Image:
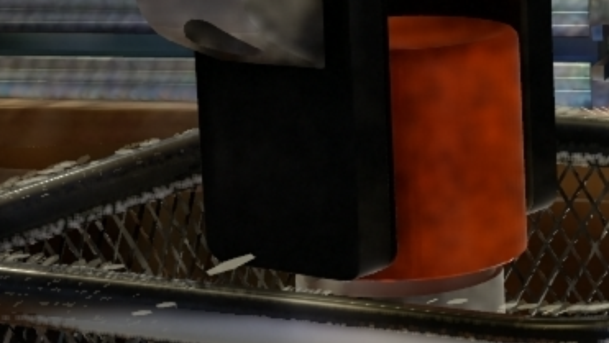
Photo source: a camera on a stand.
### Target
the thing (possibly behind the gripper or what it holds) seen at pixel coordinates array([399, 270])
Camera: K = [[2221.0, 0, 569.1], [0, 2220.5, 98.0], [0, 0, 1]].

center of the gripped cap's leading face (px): [406, 250]
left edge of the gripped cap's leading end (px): [285, 256]
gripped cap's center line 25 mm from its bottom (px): [397, 33]
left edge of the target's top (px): [294, 275]
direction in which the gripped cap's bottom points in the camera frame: [0.03, 0.98, 0.18]
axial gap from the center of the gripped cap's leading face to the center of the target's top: 3.1 mm
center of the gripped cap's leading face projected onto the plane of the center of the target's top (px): [408, 276]
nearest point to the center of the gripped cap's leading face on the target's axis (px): [398, 244]
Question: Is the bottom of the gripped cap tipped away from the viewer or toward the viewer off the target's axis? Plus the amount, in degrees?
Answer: away, 1°
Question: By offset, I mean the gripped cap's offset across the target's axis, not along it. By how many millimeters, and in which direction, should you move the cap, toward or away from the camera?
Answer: 3.0 mm away from the camera
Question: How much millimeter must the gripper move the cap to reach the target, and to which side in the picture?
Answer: 0.9 mm to the left
